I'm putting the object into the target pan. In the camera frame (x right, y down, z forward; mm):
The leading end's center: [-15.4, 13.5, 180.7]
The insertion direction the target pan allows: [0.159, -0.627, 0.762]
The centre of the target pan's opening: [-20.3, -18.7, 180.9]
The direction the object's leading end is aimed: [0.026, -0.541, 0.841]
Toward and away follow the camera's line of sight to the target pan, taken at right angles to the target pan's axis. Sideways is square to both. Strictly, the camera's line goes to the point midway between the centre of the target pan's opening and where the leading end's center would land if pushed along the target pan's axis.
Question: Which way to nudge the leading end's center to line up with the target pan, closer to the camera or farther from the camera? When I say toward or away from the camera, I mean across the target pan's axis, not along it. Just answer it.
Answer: Closer
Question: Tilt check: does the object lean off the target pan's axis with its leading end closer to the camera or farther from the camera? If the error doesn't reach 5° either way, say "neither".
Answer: Farther
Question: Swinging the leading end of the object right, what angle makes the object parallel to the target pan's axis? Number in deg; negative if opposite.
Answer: 5
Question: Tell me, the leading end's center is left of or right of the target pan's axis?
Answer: Right
